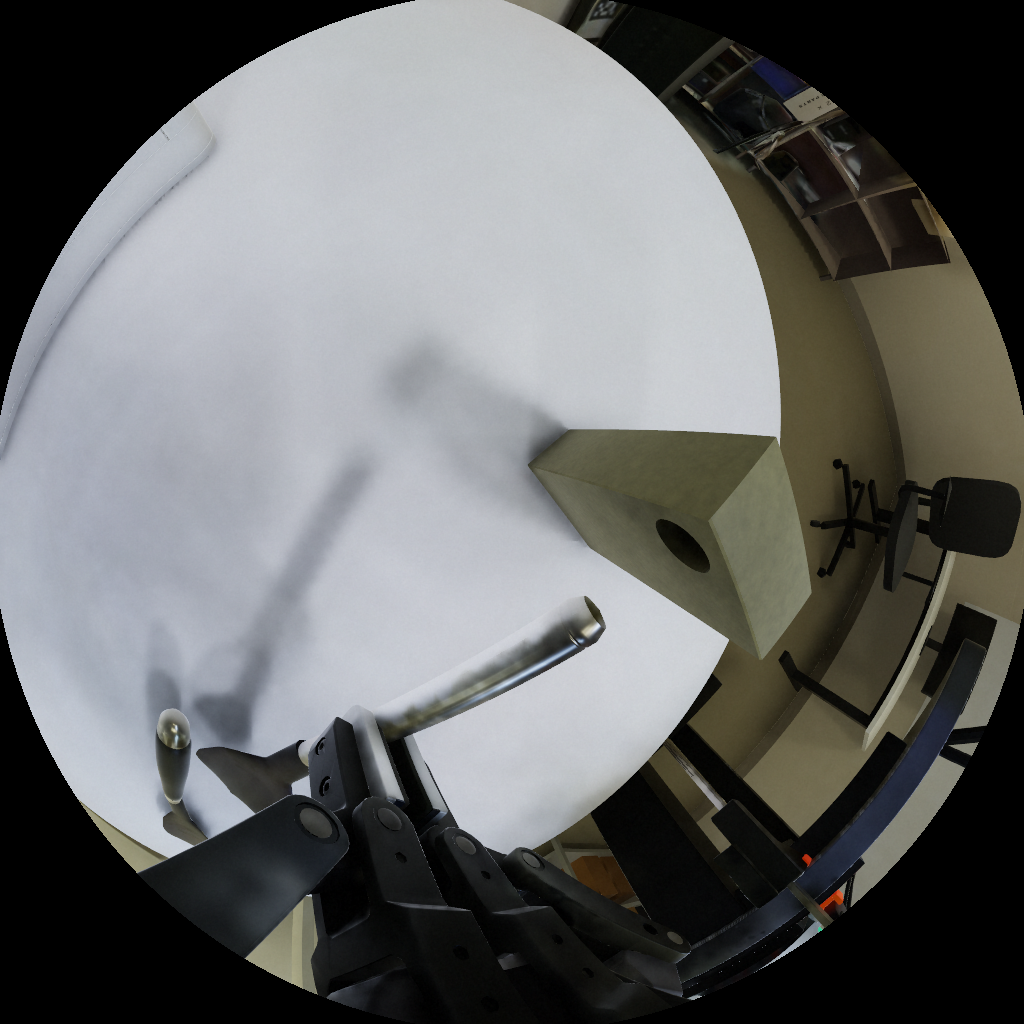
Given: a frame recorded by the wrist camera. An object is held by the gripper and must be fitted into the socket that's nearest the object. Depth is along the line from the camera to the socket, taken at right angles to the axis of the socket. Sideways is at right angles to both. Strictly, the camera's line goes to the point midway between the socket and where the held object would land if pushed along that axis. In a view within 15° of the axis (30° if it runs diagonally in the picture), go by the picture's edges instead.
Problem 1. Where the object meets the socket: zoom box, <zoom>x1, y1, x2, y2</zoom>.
<zoom>440, 450, 740, 750</zoom>
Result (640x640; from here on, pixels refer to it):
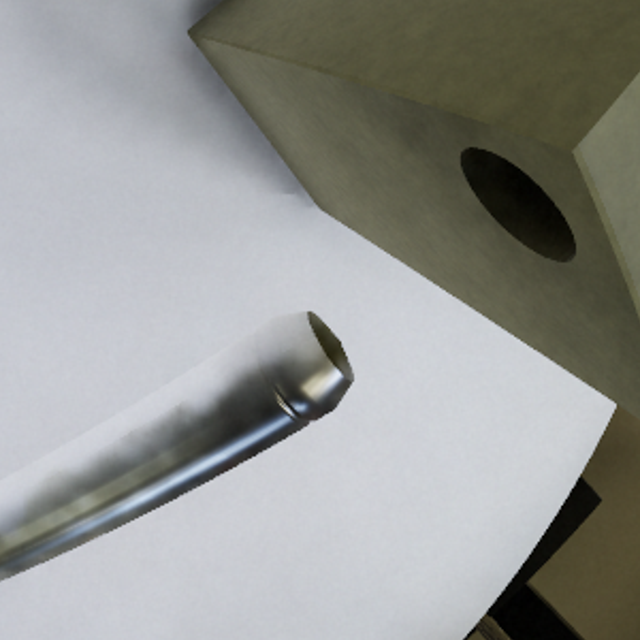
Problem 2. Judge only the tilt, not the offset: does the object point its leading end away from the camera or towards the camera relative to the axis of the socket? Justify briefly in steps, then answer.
If it were straight, the object would be seen about 86° from end-on
It's seen about 98° from end-on
Its tail end leans 98 - 86 = 12° away from the camera, so its leading end points towards the camera
So: Towards
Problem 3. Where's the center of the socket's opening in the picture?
(516, 205)
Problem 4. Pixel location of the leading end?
(339, 339)
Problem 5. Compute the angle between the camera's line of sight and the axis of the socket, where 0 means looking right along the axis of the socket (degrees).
70°
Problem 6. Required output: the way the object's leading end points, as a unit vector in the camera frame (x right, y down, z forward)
[0.77, -0.61, -0.18]
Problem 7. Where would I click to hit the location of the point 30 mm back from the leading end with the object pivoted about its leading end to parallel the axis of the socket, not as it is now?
(100, 537)
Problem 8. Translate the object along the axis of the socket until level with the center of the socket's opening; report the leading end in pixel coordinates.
(497, 184)
